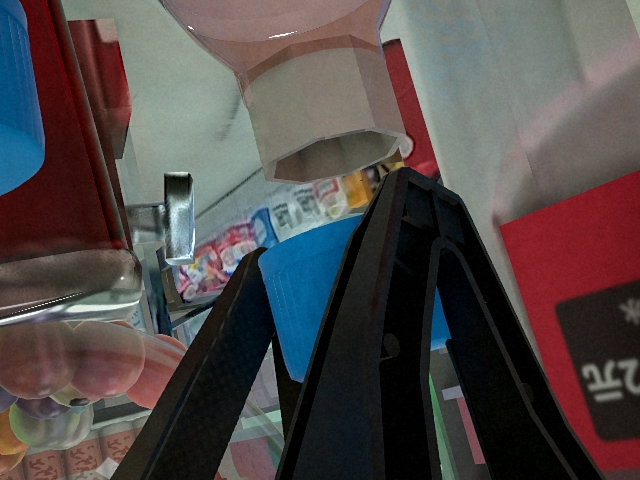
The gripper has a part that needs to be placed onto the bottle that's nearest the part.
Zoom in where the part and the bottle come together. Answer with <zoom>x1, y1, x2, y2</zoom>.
<zoom>150, 0, 540, 390</zoom>
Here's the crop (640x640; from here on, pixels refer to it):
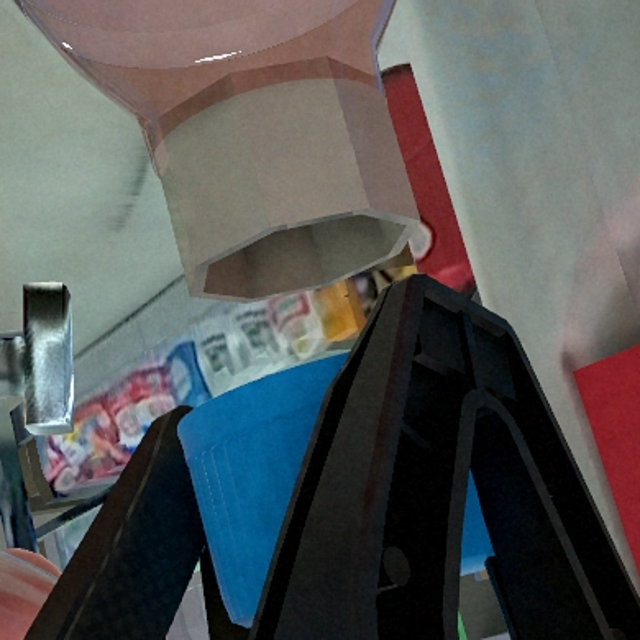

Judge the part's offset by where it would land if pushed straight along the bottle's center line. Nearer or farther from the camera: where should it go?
farther

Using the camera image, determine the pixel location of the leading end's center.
[335, 391]

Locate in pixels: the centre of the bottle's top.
[302, 259]

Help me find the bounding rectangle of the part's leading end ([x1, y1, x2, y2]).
[176, 335, 495, 439]

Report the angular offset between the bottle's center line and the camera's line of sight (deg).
73 deg

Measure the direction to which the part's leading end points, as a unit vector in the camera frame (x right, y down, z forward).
[-0.24, -0.95, 0.20]

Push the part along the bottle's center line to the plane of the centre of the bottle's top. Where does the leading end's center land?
[294, 237]
